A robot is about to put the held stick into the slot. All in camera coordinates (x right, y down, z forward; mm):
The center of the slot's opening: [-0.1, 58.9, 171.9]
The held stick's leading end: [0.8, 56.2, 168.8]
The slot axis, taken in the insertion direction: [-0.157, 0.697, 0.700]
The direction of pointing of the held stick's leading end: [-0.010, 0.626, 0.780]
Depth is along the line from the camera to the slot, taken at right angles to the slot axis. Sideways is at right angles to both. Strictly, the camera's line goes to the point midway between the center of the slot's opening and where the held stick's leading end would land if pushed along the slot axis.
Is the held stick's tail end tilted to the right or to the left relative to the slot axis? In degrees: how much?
left, 6°
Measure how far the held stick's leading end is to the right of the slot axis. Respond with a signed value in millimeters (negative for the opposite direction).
0.4
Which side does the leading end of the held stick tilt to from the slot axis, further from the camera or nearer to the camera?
further
